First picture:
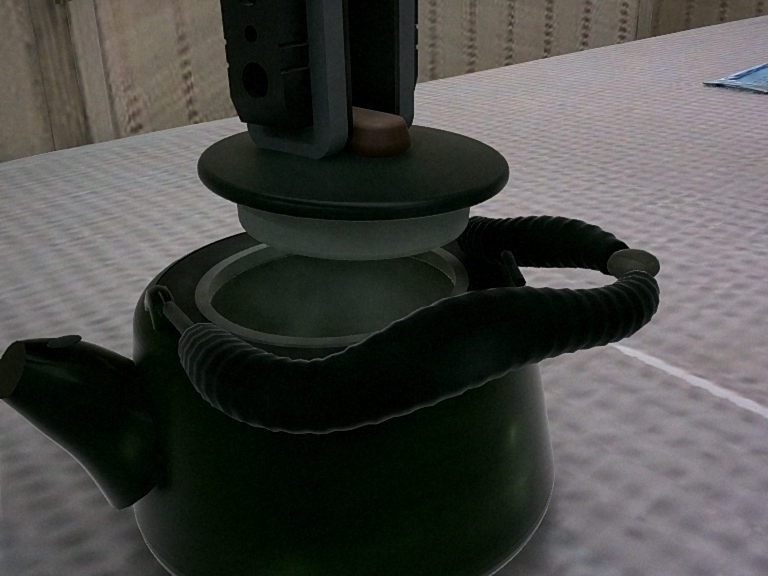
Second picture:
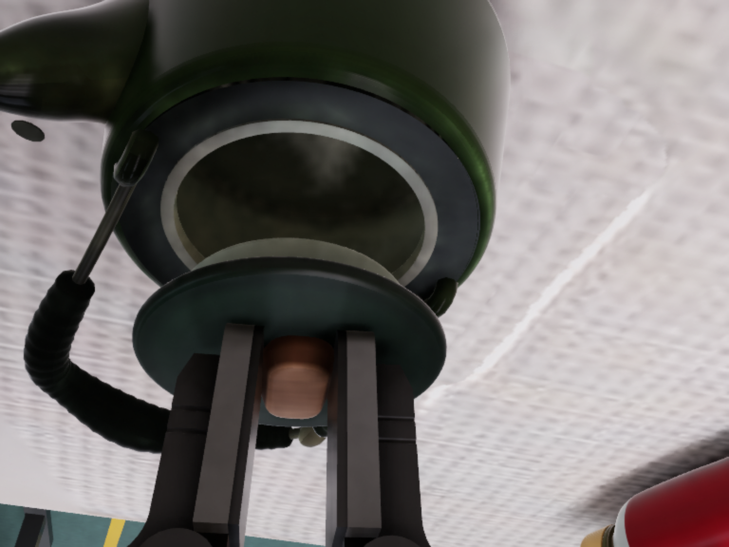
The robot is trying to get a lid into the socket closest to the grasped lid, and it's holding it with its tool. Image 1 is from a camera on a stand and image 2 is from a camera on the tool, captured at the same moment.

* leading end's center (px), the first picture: (354, 217)
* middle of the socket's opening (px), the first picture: (332, 278)
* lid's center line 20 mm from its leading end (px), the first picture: (355, 121)
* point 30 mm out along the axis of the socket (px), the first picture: (323, 143)
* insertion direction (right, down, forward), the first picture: [0.04, 0.91, 0.42]
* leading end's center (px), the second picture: (295, 306)
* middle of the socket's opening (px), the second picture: (299, 232)
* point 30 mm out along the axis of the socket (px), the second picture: (287, 347)
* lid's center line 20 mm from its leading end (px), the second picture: (289, 392)
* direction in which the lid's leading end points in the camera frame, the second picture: [0.00, -0.80, 0.60]
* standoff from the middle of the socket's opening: 15.1 mm
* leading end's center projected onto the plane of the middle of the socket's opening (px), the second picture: (300, 253)
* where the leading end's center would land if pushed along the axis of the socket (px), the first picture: (357, 284)
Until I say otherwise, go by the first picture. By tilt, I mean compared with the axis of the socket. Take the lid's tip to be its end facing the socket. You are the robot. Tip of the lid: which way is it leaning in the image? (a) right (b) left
b
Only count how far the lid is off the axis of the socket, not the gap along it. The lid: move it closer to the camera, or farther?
Farther
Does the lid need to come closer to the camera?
No.
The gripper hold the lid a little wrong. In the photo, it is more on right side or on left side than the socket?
Right side
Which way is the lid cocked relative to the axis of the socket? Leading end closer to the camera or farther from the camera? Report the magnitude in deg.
farther, 1°
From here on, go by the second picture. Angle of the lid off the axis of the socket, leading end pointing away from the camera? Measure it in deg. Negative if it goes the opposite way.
-3
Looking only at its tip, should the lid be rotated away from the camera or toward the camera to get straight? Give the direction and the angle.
Away from the camera, 3°
